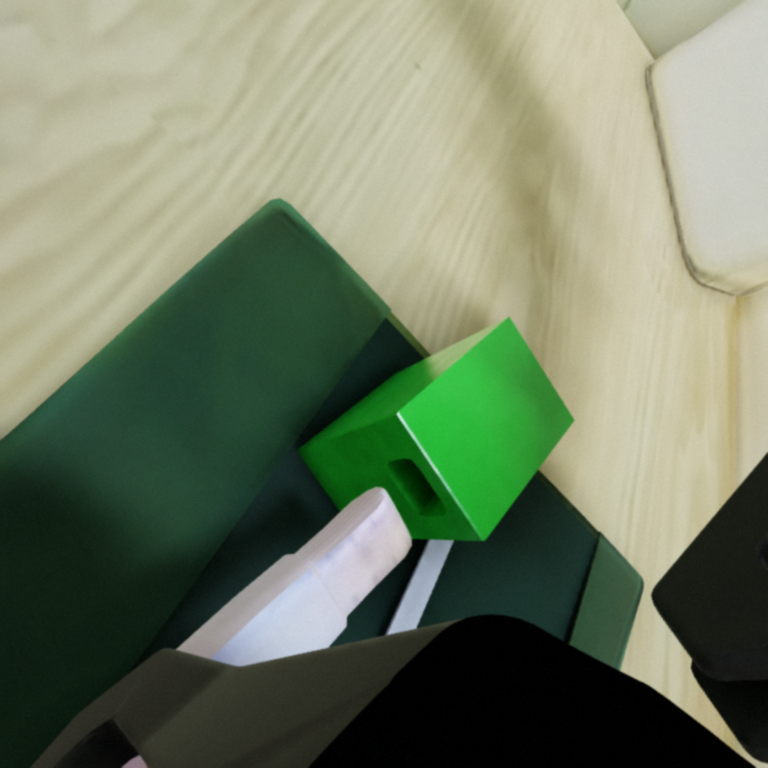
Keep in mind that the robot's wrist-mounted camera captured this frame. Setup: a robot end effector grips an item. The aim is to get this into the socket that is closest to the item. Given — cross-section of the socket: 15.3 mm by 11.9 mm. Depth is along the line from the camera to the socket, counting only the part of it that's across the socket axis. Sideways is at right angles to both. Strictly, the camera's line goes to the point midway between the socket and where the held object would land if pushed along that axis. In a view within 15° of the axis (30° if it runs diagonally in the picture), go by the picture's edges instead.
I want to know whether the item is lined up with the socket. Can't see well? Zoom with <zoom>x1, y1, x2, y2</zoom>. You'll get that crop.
<zoom>180, 390, 520, 730</zoom>
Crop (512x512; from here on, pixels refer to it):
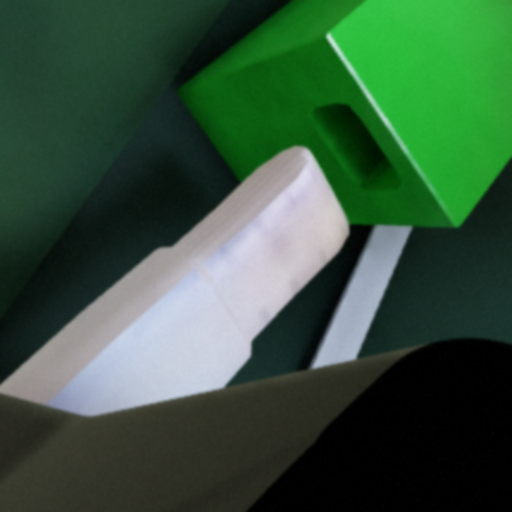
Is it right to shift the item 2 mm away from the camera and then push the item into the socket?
No. Twist the item 10° counterclockwise, as seen from its back end. Then make that move, and slide it straight in.
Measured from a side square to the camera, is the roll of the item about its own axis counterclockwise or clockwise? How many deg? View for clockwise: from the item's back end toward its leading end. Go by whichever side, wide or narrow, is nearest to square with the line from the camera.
clockwise, 30°
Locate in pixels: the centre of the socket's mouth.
(353, 148)
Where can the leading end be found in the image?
(321, 184)
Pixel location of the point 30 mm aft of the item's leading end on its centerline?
(143, 358)
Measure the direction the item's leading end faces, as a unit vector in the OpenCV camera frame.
[0.68, -0.49, 0.55]
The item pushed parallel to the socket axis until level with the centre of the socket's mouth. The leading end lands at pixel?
(360, 144)
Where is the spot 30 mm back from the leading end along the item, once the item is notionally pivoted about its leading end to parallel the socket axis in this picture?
(149, 365)
